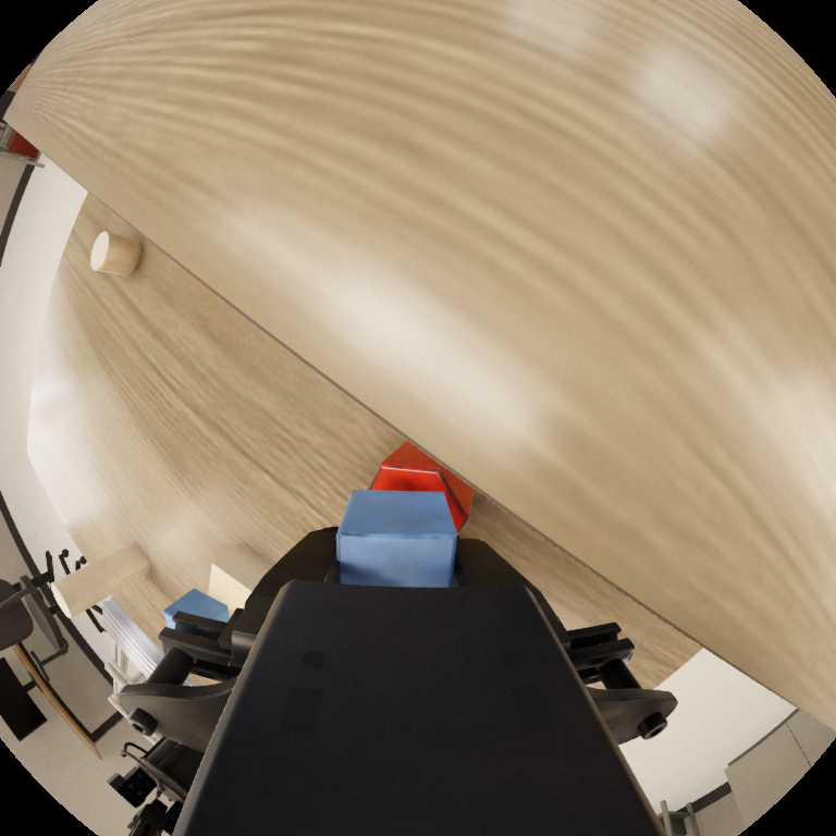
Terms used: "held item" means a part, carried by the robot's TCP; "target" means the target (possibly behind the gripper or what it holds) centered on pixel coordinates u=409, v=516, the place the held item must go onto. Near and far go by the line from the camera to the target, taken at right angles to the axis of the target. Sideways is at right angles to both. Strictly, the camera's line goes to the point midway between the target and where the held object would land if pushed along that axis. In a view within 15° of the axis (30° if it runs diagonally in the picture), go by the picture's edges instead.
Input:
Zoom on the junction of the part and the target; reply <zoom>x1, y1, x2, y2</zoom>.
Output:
<zoom>320, 410, 550, 640</zoom>
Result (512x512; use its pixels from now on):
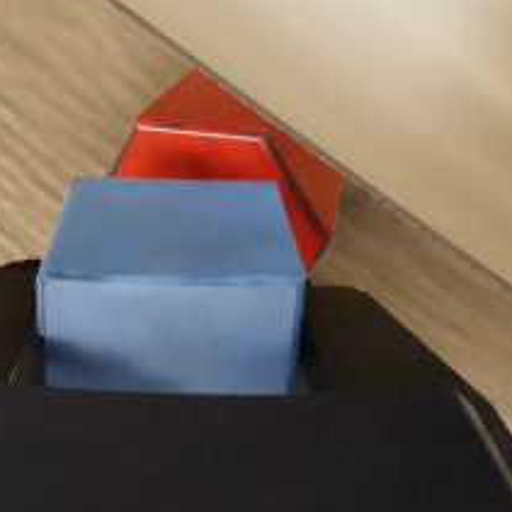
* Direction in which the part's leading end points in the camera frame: [-0.05, -0.15, 0.99]
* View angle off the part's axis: 27 degrees
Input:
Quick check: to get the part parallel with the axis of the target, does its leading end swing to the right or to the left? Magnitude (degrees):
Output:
Right, 13 degrees
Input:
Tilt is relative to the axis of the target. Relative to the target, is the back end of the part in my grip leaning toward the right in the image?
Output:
Yes
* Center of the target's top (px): (198, 236)
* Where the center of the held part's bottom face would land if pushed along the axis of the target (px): (199, 226)
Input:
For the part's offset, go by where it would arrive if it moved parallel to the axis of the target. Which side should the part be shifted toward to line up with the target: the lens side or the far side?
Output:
the far side
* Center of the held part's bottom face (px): (169, 275)
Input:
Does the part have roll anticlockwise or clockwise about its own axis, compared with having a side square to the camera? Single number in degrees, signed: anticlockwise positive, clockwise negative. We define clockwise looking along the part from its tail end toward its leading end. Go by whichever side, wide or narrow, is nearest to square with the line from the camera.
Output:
-1
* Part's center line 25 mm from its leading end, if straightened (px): (113, 367)
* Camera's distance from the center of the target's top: 13.3 cm
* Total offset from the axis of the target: 1.7 mm
